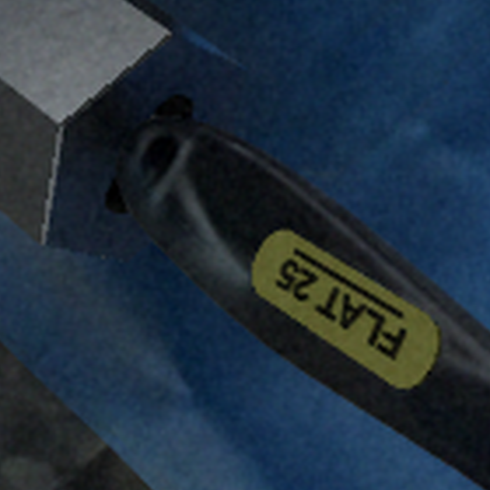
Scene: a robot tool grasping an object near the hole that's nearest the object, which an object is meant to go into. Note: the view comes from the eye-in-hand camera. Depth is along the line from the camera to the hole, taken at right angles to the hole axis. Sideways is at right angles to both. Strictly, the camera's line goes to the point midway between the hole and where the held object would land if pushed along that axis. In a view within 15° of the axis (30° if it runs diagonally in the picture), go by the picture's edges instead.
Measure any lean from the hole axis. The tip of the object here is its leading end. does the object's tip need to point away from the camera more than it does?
no
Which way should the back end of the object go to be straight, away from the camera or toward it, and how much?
Away from the camera, 15 degrees.
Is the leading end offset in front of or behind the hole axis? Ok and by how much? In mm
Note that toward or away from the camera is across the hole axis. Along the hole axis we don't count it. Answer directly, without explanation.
6.9 mm in front
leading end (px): [131, 143]
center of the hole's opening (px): [149, 154]
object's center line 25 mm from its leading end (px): [222, 213]
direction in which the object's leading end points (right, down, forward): [-0.64, -0.38, 0.67]
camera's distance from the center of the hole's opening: 22.0 cm
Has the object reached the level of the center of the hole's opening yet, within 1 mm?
yes
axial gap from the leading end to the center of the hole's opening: 1.0 mm
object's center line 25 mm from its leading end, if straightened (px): [244, 230]
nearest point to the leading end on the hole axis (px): [153, 158]
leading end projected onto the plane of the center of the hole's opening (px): [127, 140]
